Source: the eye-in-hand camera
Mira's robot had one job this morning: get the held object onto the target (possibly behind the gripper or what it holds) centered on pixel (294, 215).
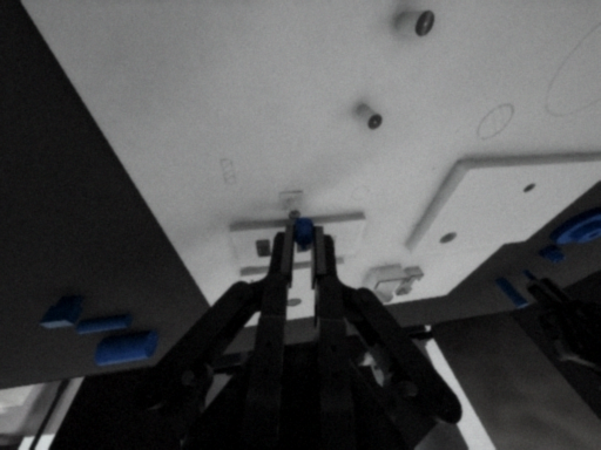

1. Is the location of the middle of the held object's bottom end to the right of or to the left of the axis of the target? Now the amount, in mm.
5 mm right

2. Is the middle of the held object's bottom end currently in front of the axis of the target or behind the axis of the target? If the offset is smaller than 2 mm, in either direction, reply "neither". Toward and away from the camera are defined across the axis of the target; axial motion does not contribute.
Behind

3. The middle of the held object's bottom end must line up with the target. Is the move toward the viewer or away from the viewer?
Toward

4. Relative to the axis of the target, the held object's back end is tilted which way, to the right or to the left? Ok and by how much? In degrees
12° left
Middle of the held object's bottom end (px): (303, 223)
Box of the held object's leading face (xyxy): [294, 217, 313, 229]
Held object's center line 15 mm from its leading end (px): (303, 240)
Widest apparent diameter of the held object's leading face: 20 px
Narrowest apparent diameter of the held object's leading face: 13 px
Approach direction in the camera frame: [-0.17, -0.70, 0.69]
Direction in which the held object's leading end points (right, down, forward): [0.04, -0.76, 0.65]
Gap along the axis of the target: 5 mm
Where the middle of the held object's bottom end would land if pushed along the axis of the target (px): (302, 219)
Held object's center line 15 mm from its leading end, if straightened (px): (307, 239)
